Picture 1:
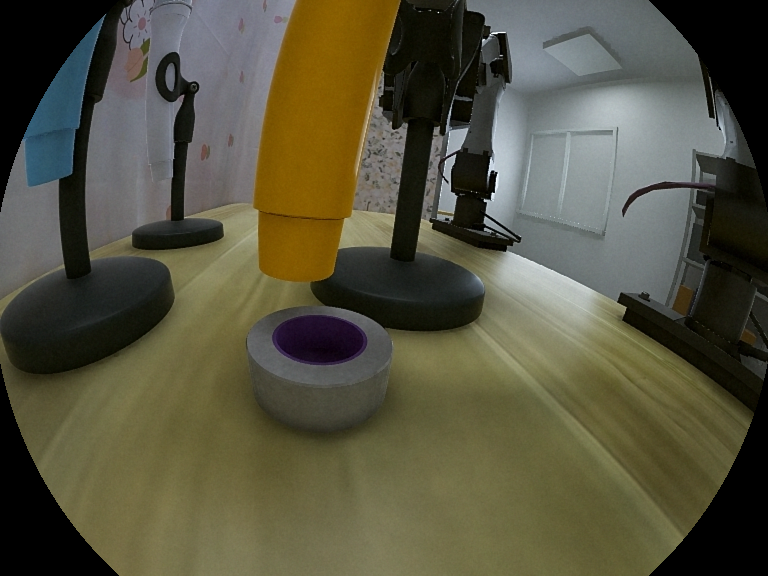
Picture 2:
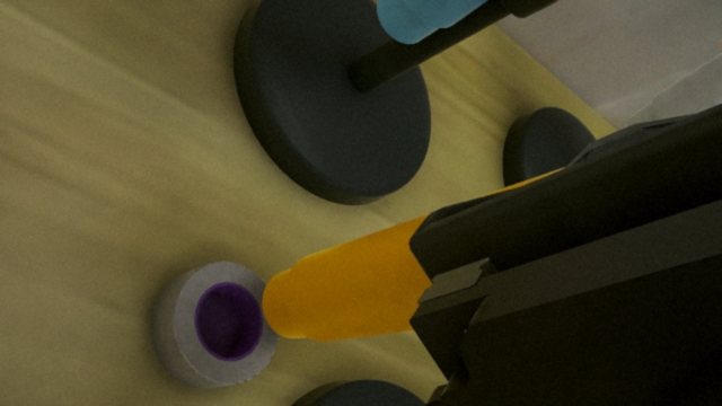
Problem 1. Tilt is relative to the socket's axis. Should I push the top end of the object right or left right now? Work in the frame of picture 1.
Left
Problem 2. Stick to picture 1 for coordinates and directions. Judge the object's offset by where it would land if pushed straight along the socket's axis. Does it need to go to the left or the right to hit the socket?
right
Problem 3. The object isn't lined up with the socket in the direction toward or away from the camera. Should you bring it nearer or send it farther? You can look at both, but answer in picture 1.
Nearer
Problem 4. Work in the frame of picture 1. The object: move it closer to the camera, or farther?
Closer
